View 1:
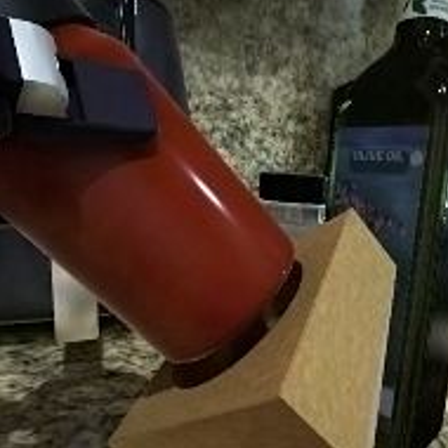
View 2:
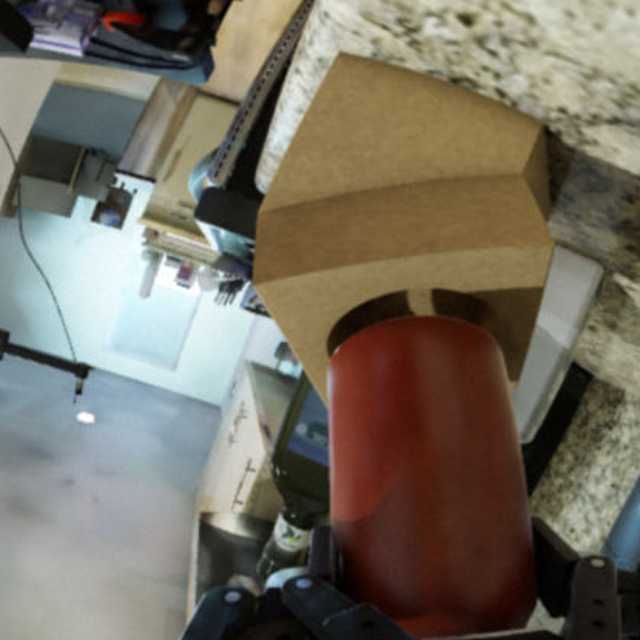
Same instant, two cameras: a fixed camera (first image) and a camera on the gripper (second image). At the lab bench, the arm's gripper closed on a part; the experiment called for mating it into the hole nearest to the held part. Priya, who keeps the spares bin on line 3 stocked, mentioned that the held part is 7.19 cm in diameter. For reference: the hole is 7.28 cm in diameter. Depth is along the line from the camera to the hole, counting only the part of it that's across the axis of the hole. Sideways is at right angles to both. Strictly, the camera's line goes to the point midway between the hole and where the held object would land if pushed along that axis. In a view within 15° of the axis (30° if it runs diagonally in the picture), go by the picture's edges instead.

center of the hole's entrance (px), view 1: (236, 317)
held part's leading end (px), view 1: (234, 300)
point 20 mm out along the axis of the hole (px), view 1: (204, 285)
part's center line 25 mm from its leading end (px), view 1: (193, 259)
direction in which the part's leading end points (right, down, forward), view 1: [0.61, 0.71, 0.34]
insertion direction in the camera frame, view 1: [0.62, 0.72, 0.32]
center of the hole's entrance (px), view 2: (416, 344)
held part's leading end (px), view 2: (414, 362)
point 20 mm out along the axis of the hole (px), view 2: (422, 388)
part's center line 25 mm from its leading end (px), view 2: (421, 418)
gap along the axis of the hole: 0.0057 m
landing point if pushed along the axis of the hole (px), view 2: (413, 351)
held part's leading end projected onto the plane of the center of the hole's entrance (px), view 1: (242, 309)

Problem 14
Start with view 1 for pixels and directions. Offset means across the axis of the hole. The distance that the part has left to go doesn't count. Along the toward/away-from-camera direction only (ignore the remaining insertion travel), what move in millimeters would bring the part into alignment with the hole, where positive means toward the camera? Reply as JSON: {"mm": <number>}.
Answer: {"mm": 1.7}

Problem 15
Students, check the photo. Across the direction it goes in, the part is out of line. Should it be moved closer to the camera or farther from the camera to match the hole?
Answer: Closer

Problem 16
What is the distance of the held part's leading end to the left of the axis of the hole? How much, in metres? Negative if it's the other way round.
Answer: -0.0044
